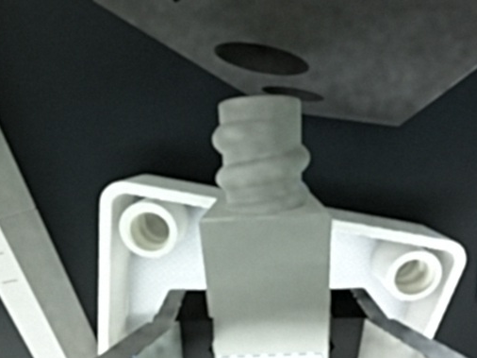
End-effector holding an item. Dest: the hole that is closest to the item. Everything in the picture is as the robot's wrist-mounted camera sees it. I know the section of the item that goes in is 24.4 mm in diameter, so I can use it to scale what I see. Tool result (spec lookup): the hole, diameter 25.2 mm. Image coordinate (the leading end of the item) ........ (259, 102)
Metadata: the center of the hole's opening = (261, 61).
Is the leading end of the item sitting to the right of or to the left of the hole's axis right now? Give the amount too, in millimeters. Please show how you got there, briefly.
Leading end at (259, 102), hole at (261, 61)
Gap along the axis ≈ 10.8 mm
Pushed straight in, it lands at (266, 52)
Its miss has a component of 3.8 px to the right
Scale that way ≈ 4.04 px/mm
Offset = 3.8 / 4.04 = 0.9 mm
Answer: 0.9 mm right
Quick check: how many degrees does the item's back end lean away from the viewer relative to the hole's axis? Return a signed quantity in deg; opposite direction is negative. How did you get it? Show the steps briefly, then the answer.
If it were straight, the item would be seen about 83° from end-on
It's seen about 82° from end-on
Its back end leans 83 - 82 = 1° toward the viewer, so its leading end points away from the viewer
Answer: -1
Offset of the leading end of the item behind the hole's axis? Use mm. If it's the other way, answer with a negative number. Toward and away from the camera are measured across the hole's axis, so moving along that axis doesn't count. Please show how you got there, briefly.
Leading end at (259, 102), hole at (261, 61)
Gap along the axis ≈ 10.8 mm
Pushed straight in, it lands at (266, 52)
Its miss has a component of 9.6 px toward the viewer
Scale that way ≈ 1.22 px/mm
Offset = 9.6 / 1.22 = 7.9 mm
Answer: -7.9
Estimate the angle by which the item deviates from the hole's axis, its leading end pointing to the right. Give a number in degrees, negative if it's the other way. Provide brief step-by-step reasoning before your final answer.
Leading end at (259, 102)
50 mm back along its center line: (267, 284)
If it were straight, that would be at (232, 282)
The difference has a component of 34.6 px to the right
At about 3.33 px/mm, that's 34.6 / 3.33 = 10.4 mm
Its back end leans asin(10.4 / 50) = 12° that way, so its leading end points to the left
Answer: -12
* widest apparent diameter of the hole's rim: 98 px
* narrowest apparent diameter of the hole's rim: 28 px
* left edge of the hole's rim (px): (213, 52)
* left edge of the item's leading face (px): (218, 104)
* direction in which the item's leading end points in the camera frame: [-0.05, -0.96, -0.29]
